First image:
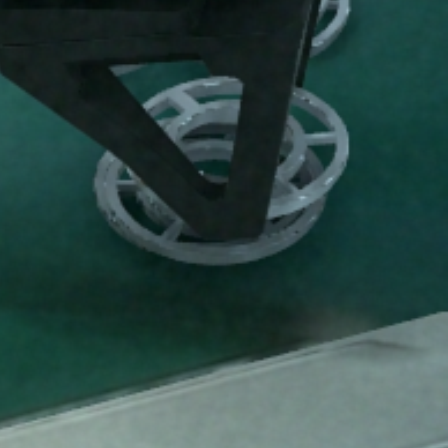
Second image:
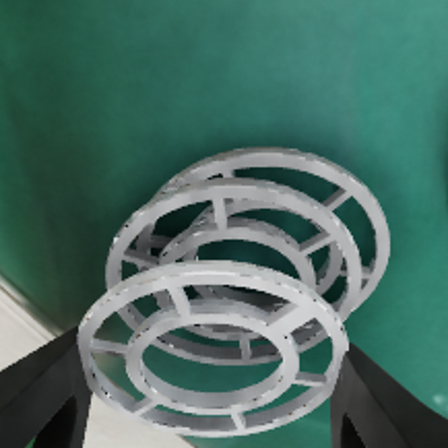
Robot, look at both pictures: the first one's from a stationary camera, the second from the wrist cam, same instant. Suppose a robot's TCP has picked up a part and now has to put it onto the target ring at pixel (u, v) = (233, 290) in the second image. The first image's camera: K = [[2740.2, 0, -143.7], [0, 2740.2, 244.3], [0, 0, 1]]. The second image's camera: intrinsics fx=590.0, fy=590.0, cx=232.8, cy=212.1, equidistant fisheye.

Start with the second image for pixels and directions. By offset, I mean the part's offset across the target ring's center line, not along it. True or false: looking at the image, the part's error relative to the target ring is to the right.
False
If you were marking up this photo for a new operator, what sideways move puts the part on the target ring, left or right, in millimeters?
Right, 4.0 mm
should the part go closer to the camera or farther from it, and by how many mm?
closer to the camera, 5.2 mm
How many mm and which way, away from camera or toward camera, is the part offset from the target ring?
5.2 mm away from the camera.
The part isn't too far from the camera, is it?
Yes, it is.
